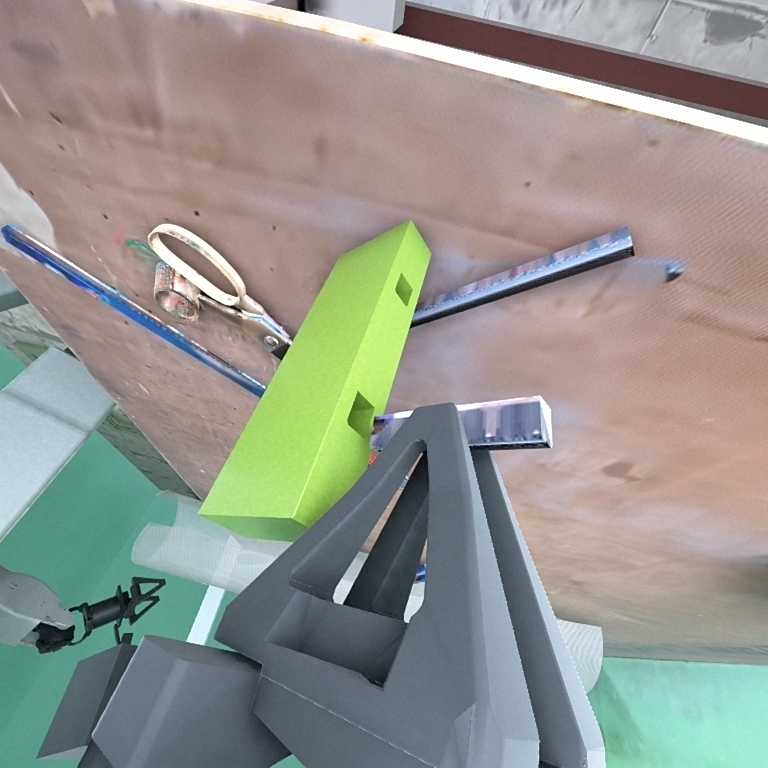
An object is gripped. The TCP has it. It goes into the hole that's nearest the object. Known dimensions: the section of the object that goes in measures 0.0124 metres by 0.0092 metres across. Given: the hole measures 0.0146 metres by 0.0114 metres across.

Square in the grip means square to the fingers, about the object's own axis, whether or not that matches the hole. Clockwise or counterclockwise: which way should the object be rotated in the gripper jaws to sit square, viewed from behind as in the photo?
Clockwise
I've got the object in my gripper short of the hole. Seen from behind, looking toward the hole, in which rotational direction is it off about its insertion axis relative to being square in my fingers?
Counter-clockwise
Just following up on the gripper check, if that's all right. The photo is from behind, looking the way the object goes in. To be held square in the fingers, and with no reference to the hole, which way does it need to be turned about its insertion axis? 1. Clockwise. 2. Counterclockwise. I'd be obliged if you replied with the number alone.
1
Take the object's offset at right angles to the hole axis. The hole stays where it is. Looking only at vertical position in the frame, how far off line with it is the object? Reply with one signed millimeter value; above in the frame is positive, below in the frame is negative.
-8.6 mm
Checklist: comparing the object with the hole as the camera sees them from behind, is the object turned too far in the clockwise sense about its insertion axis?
No
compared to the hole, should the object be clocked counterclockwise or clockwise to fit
clockwise
